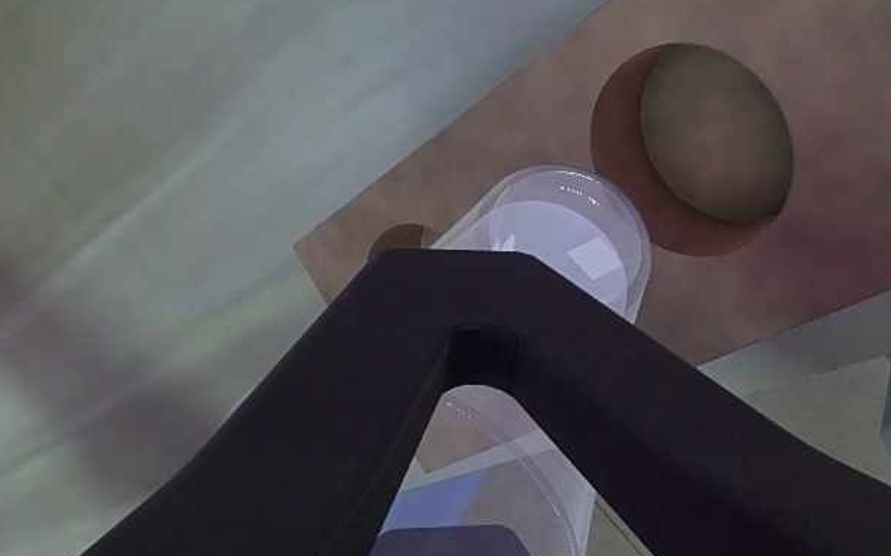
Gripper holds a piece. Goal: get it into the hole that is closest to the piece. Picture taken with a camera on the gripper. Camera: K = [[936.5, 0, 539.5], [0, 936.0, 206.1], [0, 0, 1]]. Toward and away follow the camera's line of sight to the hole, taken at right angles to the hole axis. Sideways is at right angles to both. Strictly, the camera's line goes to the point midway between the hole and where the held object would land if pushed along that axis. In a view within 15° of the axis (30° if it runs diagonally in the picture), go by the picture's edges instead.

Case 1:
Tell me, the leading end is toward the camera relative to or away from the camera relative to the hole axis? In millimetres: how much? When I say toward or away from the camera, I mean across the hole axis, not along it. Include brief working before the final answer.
Leading end at (564, 242), hole at (685, 153)
Gap along the axis ≈ 8.7 mm
Pushed straight in, it lands at (597, 221)
Its miss has a component of 110.4 px away from the camera
Scale that way ≈ 6.27 px/mm
Offset = 110.4 / 6.27 = 17.6 mm
So: away, 17.6 mm
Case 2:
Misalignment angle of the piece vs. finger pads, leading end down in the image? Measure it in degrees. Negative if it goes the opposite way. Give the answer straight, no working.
1
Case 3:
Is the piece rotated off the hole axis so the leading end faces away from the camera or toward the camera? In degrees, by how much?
away, 10°
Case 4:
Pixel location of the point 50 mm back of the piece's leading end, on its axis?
(409, 499)
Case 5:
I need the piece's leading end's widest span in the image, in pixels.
180 px
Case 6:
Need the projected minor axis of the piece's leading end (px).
152 px
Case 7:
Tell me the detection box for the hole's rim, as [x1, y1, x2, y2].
[590, 42, 793, 256]
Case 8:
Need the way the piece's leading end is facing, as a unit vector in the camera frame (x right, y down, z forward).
[0.29, -0.41, 0.86]
